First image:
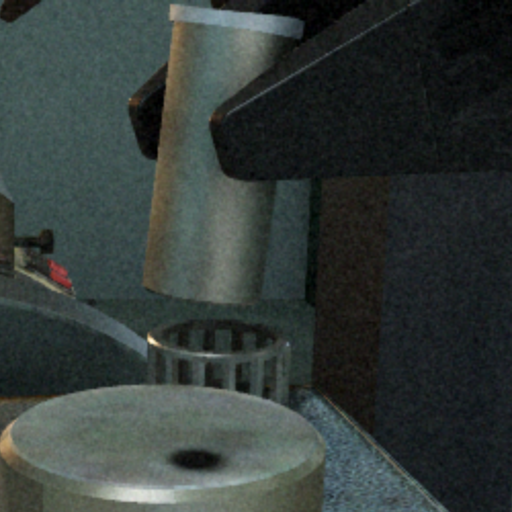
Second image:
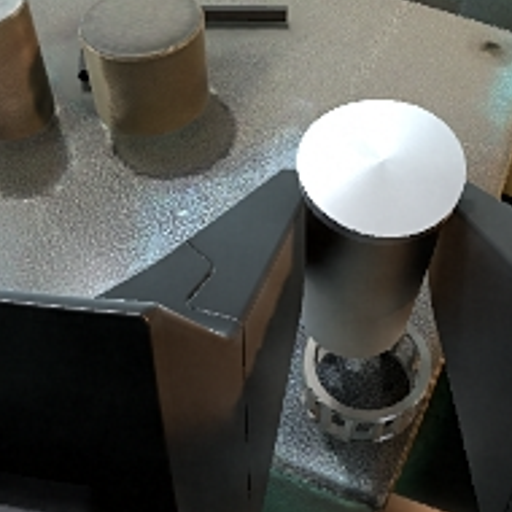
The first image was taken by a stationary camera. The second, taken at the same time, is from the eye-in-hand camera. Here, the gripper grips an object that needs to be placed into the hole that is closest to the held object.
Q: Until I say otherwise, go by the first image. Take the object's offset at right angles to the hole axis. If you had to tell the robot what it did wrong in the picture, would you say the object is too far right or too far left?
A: I'd say it's too far left.

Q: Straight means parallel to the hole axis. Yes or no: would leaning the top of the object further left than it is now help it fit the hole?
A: yes

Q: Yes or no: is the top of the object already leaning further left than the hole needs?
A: no

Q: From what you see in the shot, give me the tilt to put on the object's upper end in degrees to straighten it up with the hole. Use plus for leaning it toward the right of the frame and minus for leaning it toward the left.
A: -5.3°

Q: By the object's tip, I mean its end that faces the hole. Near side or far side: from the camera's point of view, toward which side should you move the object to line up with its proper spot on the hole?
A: Far side

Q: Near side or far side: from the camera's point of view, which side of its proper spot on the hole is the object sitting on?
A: Near side

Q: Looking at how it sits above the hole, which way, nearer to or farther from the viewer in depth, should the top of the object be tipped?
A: Toward the viewer

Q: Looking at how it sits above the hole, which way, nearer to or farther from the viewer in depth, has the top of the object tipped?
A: Away from the viewer

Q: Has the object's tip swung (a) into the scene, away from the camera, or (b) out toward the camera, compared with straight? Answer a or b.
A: b
